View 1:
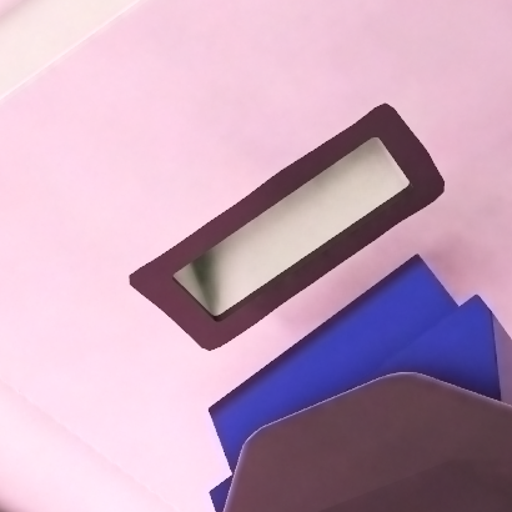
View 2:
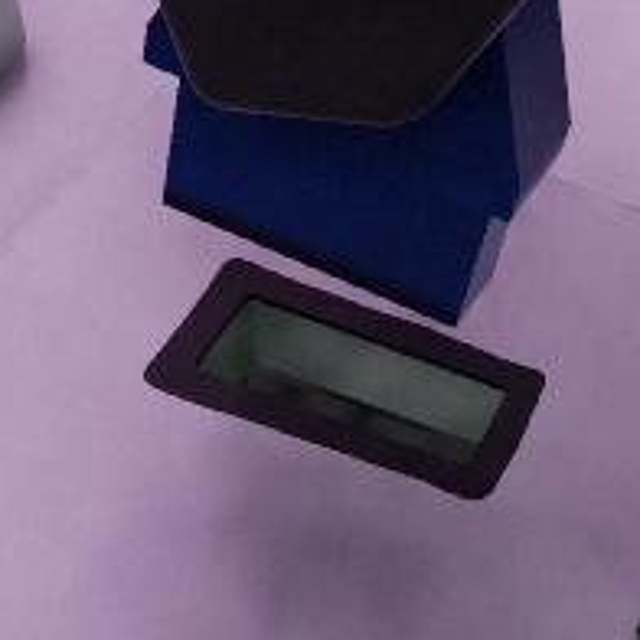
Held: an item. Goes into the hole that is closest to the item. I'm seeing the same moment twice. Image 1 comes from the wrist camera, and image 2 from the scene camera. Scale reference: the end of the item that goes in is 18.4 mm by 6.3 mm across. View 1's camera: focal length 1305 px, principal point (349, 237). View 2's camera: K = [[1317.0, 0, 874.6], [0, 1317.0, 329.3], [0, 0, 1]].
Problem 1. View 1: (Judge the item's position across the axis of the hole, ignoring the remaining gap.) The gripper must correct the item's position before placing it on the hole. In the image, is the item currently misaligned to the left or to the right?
To the left

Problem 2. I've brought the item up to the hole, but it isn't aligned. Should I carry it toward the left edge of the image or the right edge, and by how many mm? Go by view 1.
The right edge, 1.7 mm

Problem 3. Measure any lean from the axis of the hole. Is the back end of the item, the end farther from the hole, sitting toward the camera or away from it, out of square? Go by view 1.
Toward the camera

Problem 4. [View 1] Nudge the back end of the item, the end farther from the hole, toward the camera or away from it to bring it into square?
Away from it

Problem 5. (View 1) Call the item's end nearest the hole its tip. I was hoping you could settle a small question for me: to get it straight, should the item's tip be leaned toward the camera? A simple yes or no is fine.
Yes
